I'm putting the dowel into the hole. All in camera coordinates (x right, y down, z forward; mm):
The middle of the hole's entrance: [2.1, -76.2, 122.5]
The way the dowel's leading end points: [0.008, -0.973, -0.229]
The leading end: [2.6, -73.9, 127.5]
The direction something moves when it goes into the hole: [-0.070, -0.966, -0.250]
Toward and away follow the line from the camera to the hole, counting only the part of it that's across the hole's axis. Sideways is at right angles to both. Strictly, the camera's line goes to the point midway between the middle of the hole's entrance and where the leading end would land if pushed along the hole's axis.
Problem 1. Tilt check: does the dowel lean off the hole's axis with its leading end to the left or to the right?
right
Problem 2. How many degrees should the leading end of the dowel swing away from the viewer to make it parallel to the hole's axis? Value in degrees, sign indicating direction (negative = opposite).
-1.4
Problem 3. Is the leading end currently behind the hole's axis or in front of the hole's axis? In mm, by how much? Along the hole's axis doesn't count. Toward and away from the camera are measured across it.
4.3 mm behind
